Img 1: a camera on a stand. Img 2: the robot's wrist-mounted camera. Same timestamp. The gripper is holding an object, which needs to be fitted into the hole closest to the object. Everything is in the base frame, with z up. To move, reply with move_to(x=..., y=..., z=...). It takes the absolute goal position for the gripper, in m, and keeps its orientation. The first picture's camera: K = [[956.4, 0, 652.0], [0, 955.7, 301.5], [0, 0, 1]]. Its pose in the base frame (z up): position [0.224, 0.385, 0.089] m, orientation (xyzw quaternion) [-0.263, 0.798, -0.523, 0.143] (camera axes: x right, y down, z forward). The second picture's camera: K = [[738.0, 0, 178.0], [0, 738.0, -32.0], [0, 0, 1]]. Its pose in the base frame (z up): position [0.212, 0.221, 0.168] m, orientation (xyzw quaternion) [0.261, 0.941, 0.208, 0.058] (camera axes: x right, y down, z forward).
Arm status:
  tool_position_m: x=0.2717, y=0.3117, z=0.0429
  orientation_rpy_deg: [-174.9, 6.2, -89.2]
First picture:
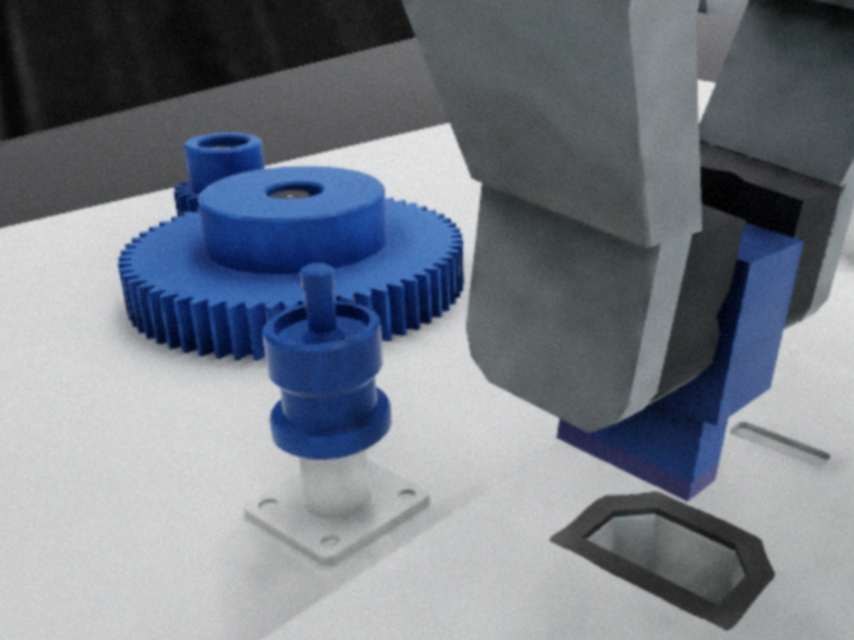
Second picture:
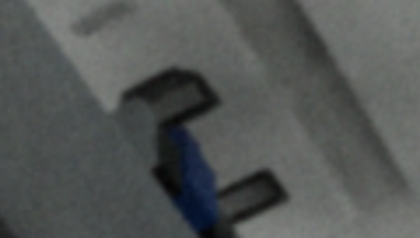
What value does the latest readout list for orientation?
[-174.9, 6.2, -89.2]
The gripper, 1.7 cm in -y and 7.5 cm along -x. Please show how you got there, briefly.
Now at x=0.2717, y=0.3117, z=0.0429
Move by x=-0.0750, y=-0.0170, z=0.0000
x: 0.2717 - 0.0750 = 0.1967
y: 0.3117 - 0.0170 = 0.2947
z: 0.0429 + 0.0000 = 0.0429
So: move_to(x=0.1967, y=0.2947, z=0.0429)
